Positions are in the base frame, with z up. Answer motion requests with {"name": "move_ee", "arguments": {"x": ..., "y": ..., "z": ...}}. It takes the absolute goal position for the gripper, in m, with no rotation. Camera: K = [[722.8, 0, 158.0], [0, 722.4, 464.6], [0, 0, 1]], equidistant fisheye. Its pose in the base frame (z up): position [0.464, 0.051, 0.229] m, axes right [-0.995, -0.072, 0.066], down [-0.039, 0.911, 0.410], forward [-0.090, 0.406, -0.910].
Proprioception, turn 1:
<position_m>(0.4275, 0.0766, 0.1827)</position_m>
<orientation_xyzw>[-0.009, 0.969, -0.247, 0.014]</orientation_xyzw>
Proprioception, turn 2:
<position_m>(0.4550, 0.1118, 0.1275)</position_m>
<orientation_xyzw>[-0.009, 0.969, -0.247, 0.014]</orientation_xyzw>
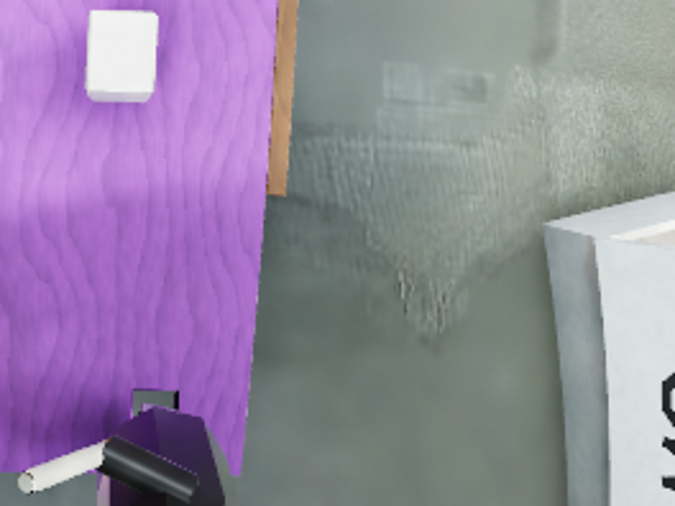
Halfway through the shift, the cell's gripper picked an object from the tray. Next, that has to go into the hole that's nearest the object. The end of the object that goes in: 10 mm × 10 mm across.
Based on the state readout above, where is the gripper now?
(0.4550, 0.1118, 0.1275)
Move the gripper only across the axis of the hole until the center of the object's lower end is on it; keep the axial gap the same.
{"name": "move_ee", "arguments": {"x": 0.4546, "y": 0.1133, "z": 0.1275}}
